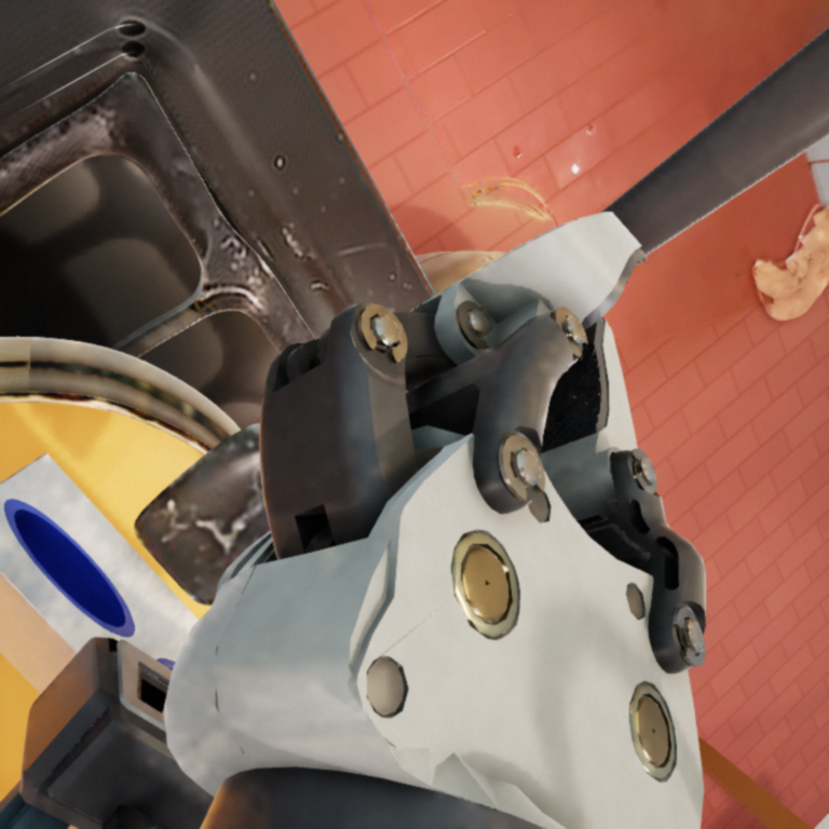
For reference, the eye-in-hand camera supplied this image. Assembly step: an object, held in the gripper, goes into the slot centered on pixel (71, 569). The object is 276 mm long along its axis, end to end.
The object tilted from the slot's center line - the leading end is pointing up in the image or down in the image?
Down

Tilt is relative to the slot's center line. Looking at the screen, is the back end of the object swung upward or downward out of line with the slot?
upward

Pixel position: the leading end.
(164, 570)

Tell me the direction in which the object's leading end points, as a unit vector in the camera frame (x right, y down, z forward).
[-0.77, 0.55, 0.33]

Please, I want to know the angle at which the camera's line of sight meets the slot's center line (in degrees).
21°

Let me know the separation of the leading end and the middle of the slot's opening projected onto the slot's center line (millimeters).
4.7 mm

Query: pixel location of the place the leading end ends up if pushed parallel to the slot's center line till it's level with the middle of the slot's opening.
(158, 573)
